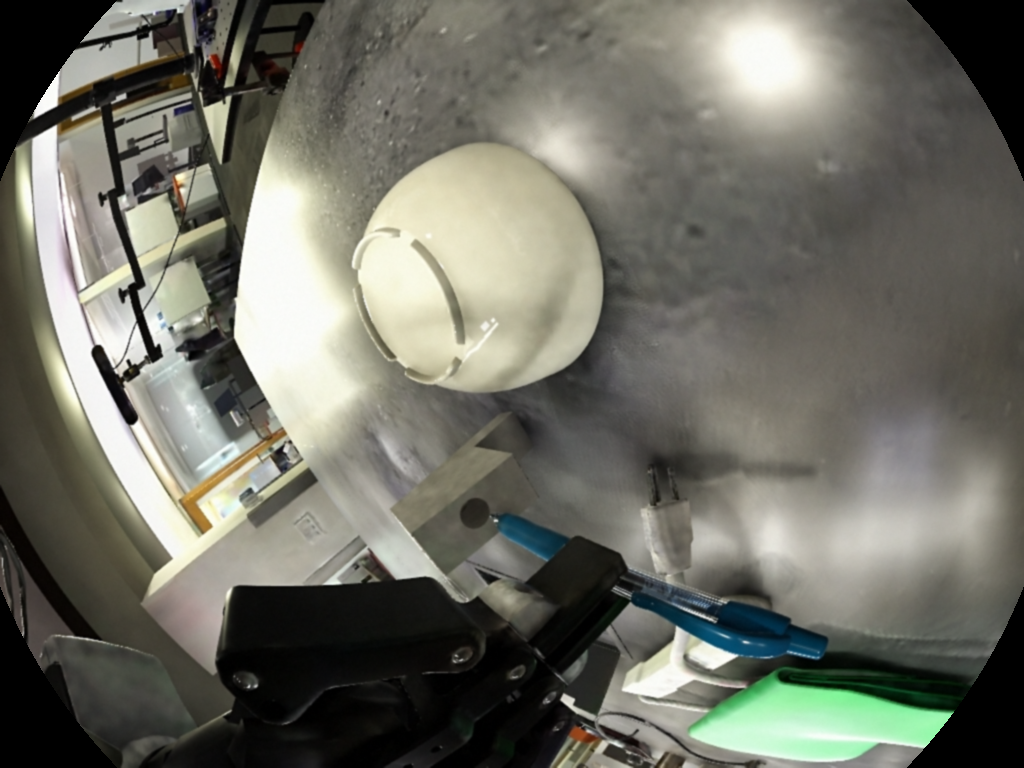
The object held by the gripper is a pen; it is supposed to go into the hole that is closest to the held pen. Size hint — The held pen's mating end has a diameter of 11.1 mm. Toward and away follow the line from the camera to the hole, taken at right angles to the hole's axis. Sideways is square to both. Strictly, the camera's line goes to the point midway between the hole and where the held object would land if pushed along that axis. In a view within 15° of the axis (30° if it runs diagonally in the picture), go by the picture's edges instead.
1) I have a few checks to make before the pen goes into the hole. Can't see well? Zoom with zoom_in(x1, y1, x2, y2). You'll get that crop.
zoom_in(440, 450, 550, 560)
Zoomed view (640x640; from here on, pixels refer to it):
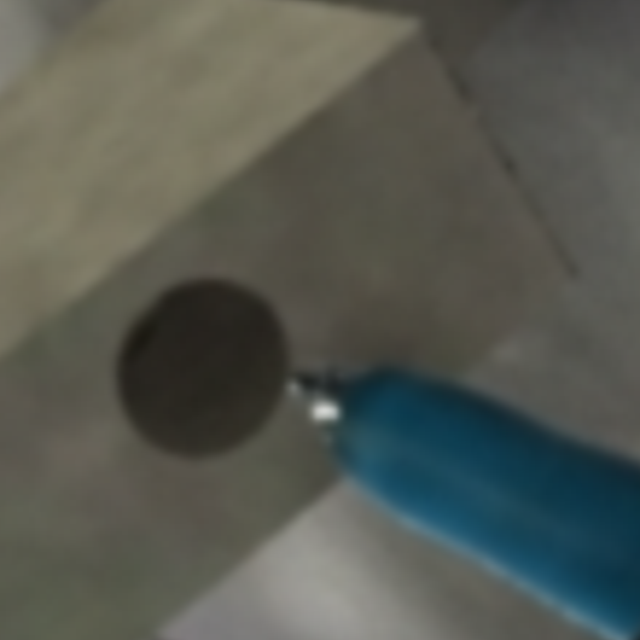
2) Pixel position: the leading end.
(302, 381)
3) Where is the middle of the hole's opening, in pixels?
(204, 369)
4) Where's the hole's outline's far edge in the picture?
(276, 408)
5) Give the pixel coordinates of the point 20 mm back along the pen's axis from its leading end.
(444, 456)
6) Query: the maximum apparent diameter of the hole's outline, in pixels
184 px
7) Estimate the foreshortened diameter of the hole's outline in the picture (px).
166 px
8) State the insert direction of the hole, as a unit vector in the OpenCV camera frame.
[-0.48, 0.08, 0.87]
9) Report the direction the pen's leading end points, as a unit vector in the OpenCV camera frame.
[-0.55, 0.01, 0.84]
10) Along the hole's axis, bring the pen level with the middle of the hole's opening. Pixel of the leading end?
(274, 367)
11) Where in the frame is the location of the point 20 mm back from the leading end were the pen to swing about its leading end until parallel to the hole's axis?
(426, 444)
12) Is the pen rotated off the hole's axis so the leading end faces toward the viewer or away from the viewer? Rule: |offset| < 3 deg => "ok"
Toward
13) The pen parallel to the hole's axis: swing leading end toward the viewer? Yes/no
No
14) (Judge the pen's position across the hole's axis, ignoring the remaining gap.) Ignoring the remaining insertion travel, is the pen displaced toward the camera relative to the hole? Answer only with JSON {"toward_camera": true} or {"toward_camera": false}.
{"toward_camera": false}
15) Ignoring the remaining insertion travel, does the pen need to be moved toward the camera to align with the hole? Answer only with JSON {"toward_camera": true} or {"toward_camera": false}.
{"toward_camera": true}
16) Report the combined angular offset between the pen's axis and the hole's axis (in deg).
5 deg
